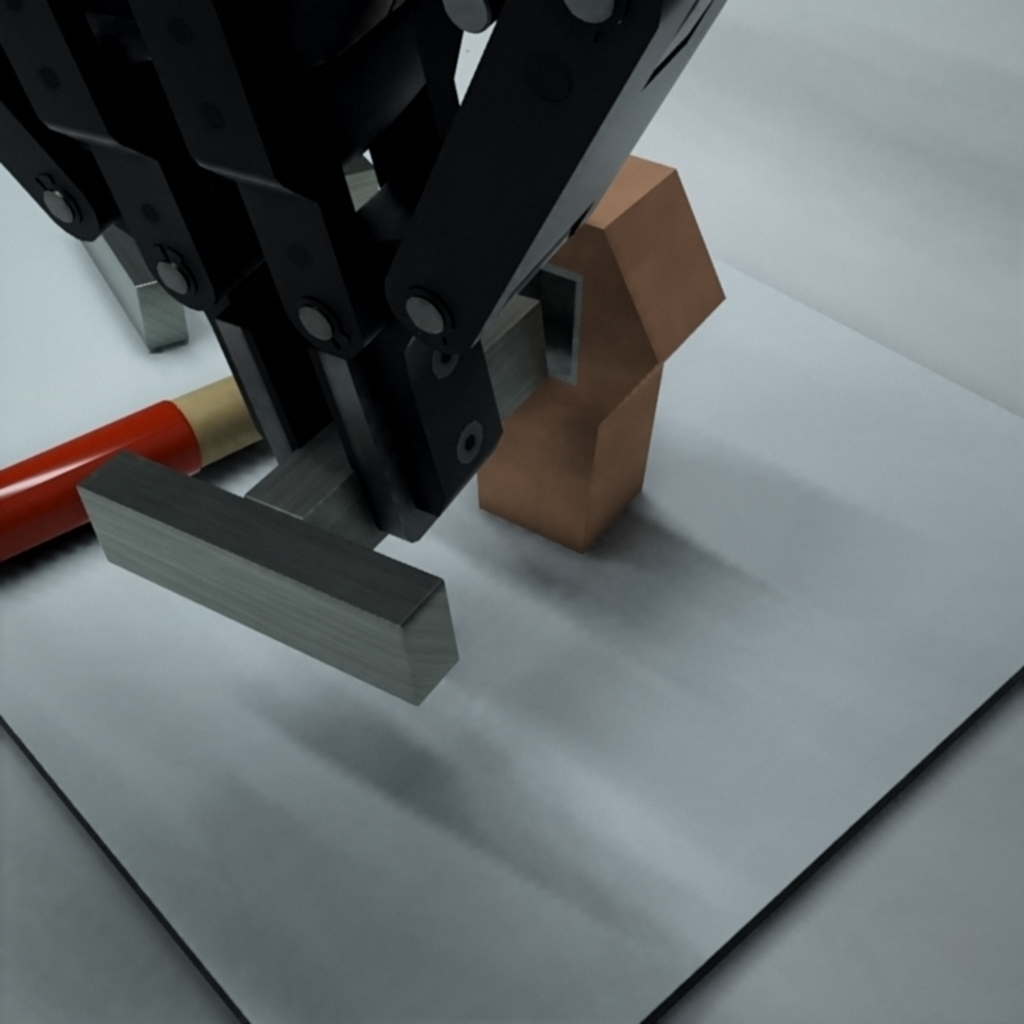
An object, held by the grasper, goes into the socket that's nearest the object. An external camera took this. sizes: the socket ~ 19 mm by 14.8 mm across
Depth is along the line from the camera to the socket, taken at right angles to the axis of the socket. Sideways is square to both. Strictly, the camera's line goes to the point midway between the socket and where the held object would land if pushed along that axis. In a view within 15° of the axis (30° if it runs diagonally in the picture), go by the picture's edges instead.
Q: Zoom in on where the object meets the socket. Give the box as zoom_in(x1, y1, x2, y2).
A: zoom_in(300, 150, 670, 520)
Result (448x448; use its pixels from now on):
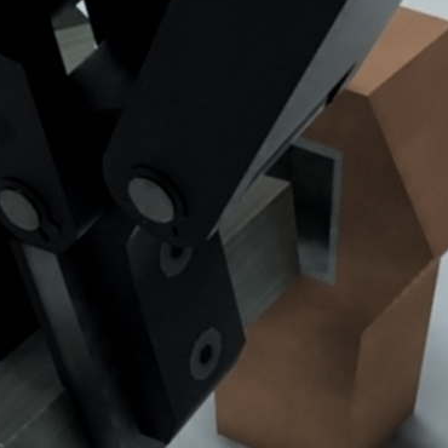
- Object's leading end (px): [264, 219]
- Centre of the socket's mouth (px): [285, 201]
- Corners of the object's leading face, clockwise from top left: [225, 163], [292, 181], [302, 273], [238, 254]
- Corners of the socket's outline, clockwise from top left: [242, 126], [334, 159], [327, 274], [241, 240]
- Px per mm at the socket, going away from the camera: 5.1
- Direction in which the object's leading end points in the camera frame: [0.55, -0.59, 0.59]
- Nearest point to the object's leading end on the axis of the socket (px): [263, 220]

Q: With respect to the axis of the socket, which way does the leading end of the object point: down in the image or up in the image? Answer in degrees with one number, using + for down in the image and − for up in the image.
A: -2

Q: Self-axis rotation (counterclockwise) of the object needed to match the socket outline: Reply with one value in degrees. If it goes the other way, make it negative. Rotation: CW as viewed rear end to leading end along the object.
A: -6

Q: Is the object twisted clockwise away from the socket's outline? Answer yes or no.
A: No

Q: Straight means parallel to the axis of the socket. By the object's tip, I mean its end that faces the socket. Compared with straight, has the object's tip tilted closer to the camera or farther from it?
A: Closer to the camera.

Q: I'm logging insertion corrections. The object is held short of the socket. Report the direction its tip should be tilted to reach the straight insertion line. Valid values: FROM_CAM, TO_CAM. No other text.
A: FROM_CAM
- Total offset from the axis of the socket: 0 mm
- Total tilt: 3°
